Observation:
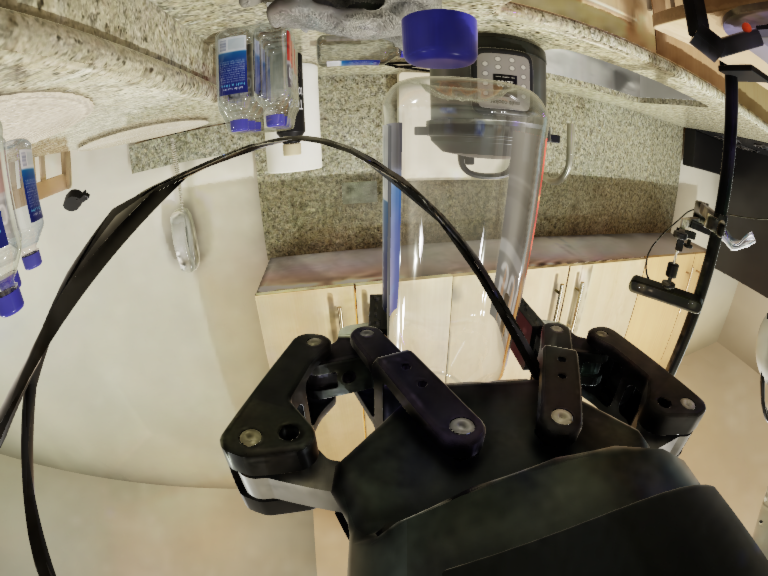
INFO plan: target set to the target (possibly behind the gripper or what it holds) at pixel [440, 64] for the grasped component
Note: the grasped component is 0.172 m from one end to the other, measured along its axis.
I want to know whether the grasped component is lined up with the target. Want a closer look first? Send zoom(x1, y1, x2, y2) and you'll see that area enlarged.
zoom(280, 0, 640, 360)
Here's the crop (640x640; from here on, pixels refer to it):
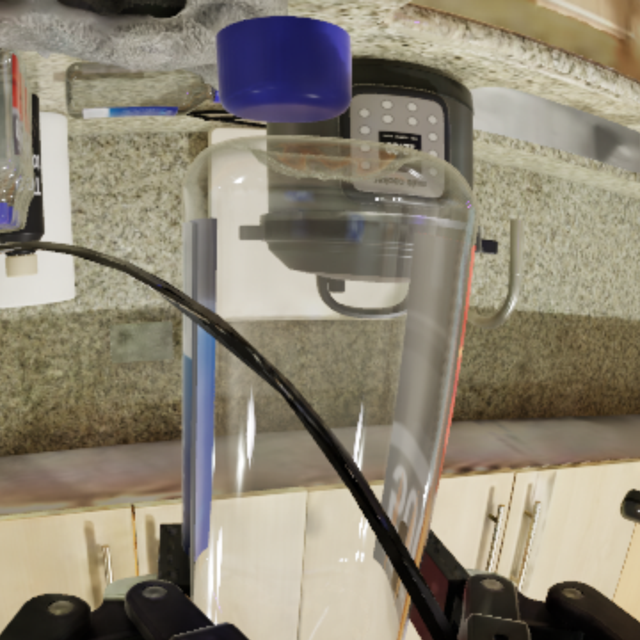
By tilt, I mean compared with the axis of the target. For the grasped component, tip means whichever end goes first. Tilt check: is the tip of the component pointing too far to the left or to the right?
right
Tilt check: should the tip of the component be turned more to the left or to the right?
left
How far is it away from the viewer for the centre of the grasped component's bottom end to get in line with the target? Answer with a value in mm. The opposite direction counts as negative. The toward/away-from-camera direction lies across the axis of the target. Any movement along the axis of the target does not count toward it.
7
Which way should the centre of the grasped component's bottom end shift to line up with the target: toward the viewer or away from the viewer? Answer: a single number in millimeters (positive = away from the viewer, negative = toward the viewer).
7
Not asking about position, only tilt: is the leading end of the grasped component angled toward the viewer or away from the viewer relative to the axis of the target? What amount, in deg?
Toward, 4 degrees
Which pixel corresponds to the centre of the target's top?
(286, 114)
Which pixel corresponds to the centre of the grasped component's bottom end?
(327, 147)
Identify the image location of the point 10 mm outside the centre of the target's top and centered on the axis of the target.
(287, 154)
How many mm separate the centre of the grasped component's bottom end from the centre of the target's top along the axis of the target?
9 mm
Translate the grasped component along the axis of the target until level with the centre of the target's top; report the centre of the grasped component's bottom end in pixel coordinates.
(326, 108)
